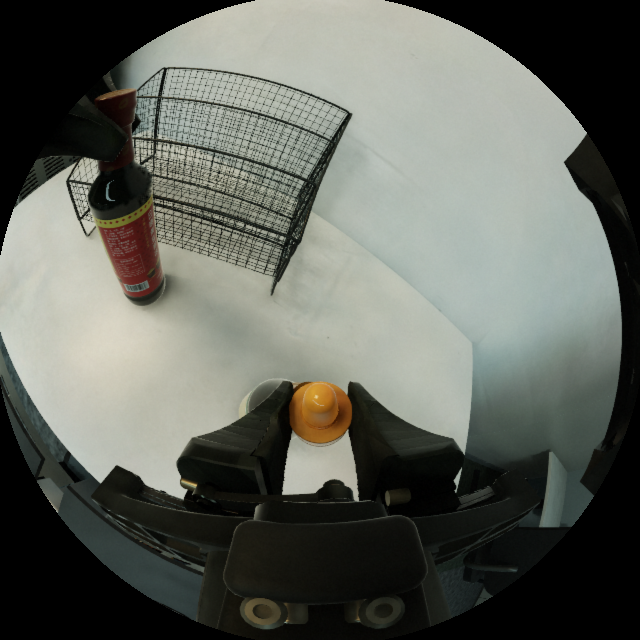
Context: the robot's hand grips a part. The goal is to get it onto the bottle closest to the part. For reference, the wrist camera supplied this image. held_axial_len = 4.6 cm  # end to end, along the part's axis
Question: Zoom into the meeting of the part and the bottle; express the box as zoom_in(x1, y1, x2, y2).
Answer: zoom_in(210, 340, 400, 530)
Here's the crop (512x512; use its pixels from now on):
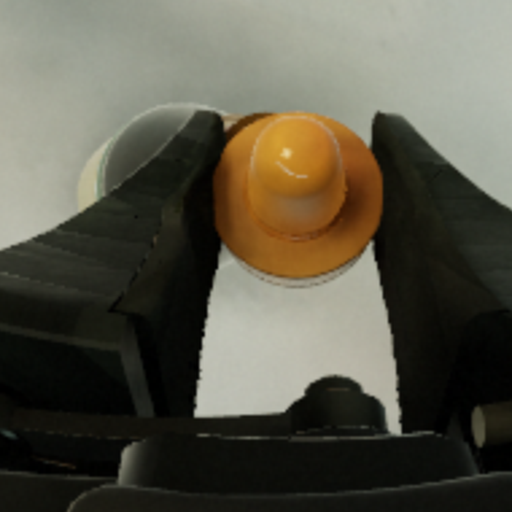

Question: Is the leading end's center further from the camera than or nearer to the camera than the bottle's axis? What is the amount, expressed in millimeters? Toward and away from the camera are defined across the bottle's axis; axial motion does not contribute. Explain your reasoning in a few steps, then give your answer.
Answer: Leading end at (296, 211), bottle at (270, 168)
Gap along the axis ≈ 11.6 mm
Pushed straight on, it lands at (273, 214)
Its miss has a component of 5.3 px nearer to the camera
Scale that way ≈ 4.28 px/mm
Offset = 5.3 / 4.28 = 1.2 mm
Answer: Nearer, 1.2 mm

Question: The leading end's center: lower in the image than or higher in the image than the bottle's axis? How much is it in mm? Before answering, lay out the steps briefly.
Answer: Leading end at (296, 211), bottle at (270, 168)
Gap along the axis ≈ 11.6 mm
Pushed straight on, it lands at (273, 214)
Its miss has a component of 45.6 px toward the bottom of the picture
Scale that way ≈ 4.55 px/mm
Offset = 45.6 / 4.55 = 10.0 mm
Answer: Lower, 10.0 mm

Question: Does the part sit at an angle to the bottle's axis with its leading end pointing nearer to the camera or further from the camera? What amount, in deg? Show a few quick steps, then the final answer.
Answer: Leading end at (296, 211)
30 mm back along its center line: (296, 177)
If it were straight, that would be at (380, 201)
The difference has a component of 66.8 px nearer to the camera
At about 5.73 px/mm, that's 66.8 / 5.73 = 11.7 mm
Its rear end leans asin(11.7 / 30) = 23° that way, so its leading end points further from the camera
Answer: Further, 23°

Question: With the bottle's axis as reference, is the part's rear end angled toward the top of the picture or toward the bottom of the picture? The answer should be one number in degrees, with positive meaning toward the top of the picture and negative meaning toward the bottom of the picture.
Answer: 12

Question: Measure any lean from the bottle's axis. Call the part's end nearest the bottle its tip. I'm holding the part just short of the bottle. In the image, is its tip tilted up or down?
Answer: Down
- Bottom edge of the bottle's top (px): (281, 225)
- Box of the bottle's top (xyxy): [215, 112, 321, 224]
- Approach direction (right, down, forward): [-0.43, 0.42, 0.80]
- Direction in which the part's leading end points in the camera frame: [0.00, 0.58, 0.82]
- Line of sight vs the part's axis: 10°
